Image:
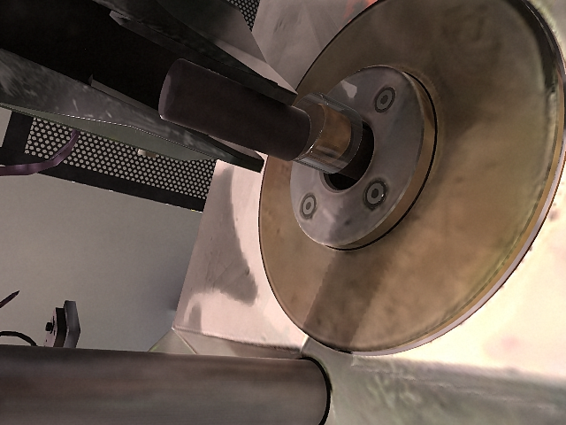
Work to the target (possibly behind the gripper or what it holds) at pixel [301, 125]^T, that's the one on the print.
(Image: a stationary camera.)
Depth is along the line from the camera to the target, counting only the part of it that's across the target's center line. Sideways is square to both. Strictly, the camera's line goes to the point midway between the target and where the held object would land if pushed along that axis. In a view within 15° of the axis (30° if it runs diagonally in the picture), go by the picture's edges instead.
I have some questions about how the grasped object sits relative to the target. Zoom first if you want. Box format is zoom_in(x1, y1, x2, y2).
zoom_in(80, 0, 360, 280)
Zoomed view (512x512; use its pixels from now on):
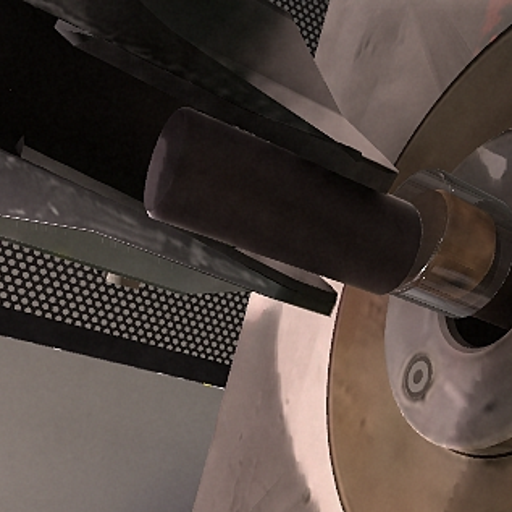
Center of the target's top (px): (406, 229)
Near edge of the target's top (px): (439, 242)
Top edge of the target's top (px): (432, 166)
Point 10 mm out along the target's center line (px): (362, 209)
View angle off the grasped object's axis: 59°
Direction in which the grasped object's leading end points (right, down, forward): [0.82, 0.21, 0.53]
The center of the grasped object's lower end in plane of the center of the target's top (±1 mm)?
Yes
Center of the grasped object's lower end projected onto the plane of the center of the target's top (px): (396, 251)
